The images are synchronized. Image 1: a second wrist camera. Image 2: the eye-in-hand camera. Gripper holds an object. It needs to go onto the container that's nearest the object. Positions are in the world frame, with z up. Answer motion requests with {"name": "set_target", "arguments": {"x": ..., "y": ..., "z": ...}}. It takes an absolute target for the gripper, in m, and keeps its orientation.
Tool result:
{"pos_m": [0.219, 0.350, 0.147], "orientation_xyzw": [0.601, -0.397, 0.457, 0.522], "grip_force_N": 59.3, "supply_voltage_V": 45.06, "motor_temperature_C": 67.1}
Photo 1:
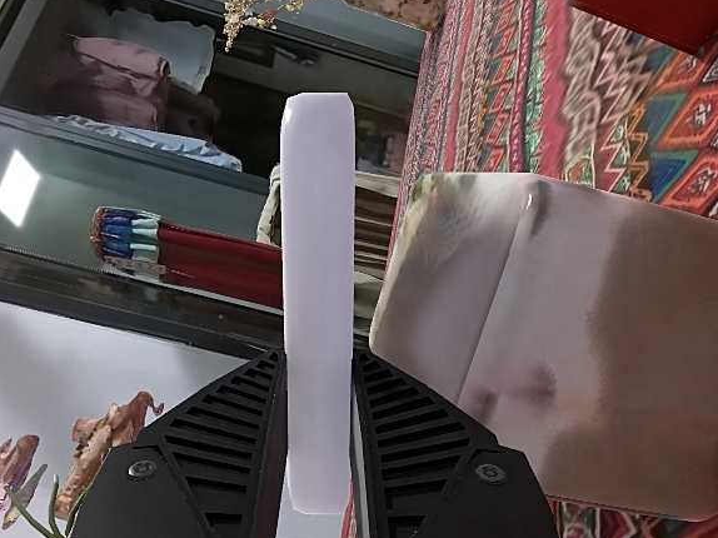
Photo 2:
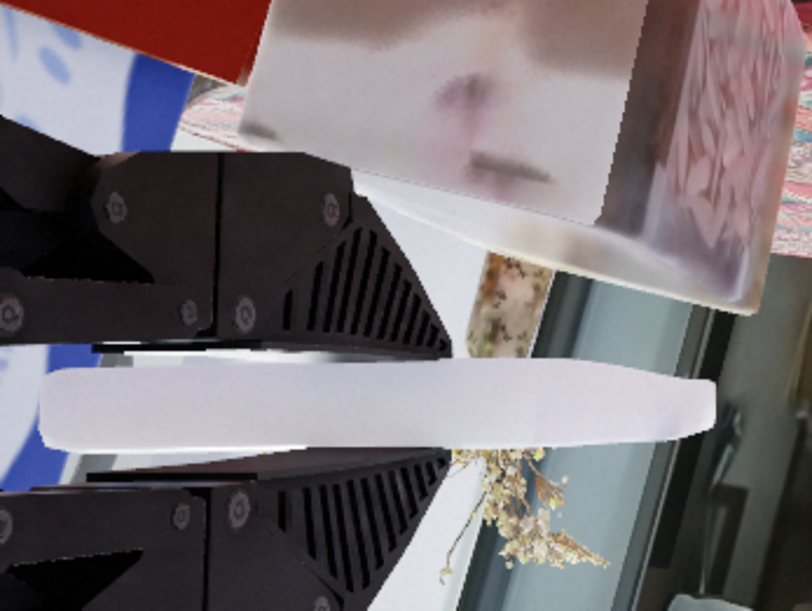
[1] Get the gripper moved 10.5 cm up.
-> {"name": "set_target", "arguments": {"x": 0.219, "y": 0.350, "z": 0.252}}
